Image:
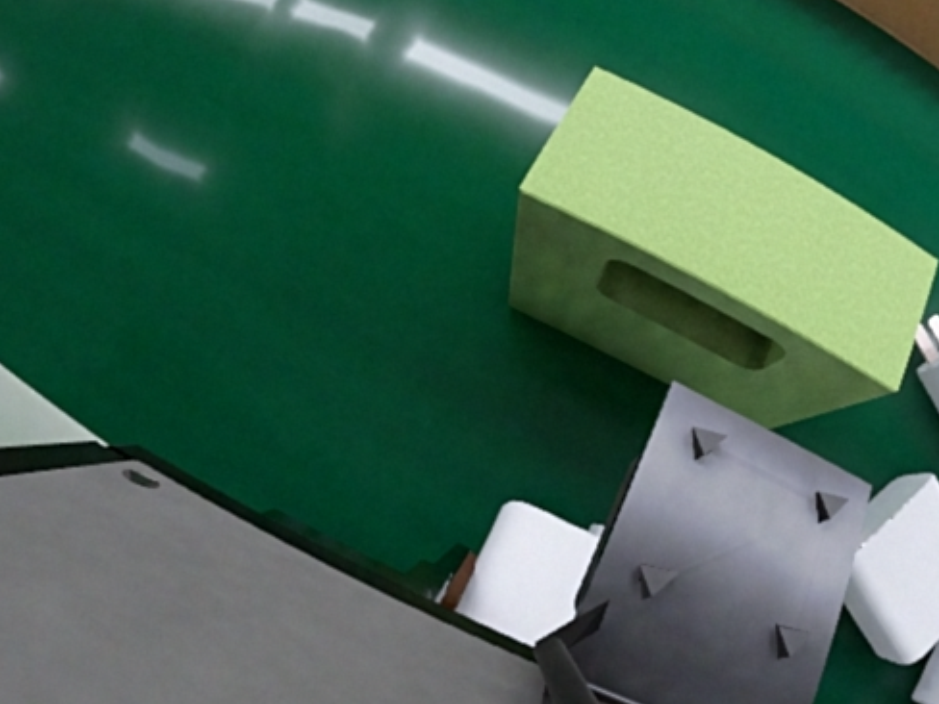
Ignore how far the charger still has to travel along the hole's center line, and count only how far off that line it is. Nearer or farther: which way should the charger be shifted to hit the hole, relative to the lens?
Nearer
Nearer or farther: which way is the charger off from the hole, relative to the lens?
Farther
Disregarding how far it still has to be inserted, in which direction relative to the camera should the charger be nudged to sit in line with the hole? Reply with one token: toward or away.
toward
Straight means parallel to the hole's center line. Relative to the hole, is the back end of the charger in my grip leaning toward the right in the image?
Yes
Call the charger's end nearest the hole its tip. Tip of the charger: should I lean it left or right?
Right.
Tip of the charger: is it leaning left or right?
Left.
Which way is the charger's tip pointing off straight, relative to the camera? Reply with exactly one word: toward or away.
away
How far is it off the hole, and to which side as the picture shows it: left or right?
3.0 mm to the right
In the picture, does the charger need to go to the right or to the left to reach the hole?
It needs to go to the left.
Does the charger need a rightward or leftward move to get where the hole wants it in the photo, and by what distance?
Leftward, 3.0 mm
